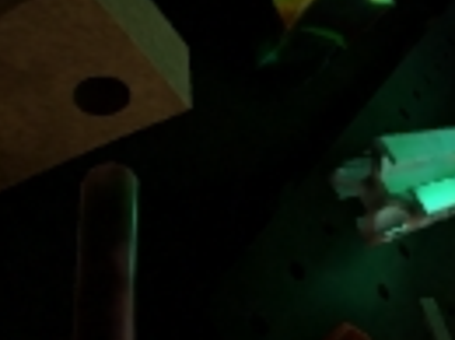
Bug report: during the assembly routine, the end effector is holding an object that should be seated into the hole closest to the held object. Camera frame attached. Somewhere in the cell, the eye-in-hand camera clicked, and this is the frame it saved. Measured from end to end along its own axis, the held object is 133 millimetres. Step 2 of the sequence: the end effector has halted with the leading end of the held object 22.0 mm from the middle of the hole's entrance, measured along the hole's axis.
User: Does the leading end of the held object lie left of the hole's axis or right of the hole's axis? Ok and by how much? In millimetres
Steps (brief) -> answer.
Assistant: Leading end at (110,174), hole at (101,96)
Gap along the axis ≈ 22.0 mm
Pushed straight in, it lands at (114,84)
Its miss has a component of 12.5 px right
Scale that way ≈ 5.61 px/mm
Offset = 12.5 / 5.61 = 2.2 mm
=> Right, 2.2 mm
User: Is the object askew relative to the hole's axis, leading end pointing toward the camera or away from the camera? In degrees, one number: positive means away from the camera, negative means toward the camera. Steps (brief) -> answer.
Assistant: If it were straight, the object would be seen about 49° from end-on
It's seen about 55° from end-on
Its rear end leans 55 - 49 = 6° away from the camera, so its leading end points toward the camera
=> -6
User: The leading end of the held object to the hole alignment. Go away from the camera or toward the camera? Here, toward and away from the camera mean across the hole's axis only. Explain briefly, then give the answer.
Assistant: Leading end at (110,174), hole at (101,96)
Gap along the axis ≈ 22.0 mm
Pushed straight in, it lands at (114,84)
Its miss has a component of 12.8 px toward the camera
Scale that way ≈ 3.95 px/mm
Offset = 12.8 / 3.95 = 3.2 mm
=> Away
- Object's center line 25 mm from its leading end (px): (105,316)
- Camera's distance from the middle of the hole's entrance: 13.1 cm
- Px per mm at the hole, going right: 5.6
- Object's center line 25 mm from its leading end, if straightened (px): (104,308)
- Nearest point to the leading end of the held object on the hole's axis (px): (96,186)
